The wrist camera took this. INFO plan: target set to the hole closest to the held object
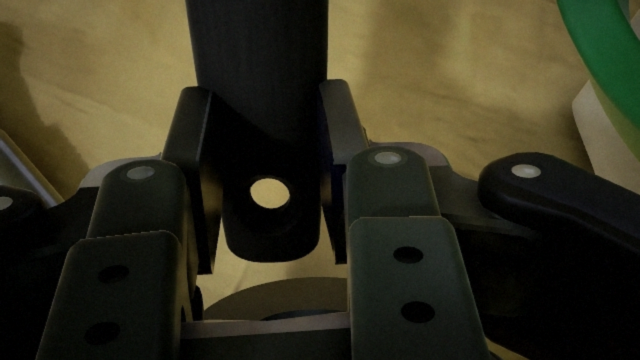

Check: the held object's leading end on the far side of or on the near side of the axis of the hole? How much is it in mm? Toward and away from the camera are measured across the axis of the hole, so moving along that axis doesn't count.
Near side, 0.6 mm

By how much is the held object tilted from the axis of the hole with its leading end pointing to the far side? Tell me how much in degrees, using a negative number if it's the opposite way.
5

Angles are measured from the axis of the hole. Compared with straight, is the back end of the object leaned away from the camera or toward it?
Toward the camera
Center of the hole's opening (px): (311, 330)
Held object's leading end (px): (273, 252)
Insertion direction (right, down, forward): [0.03, 0.96, 0.29]
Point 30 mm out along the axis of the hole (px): (307, 211)
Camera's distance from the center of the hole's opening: 16.3 cm
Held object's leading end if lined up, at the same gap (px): (308, 250)
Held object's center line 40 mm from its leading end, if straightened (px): (263, 75)
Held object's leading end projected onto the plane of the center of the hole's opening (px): (278, 334)
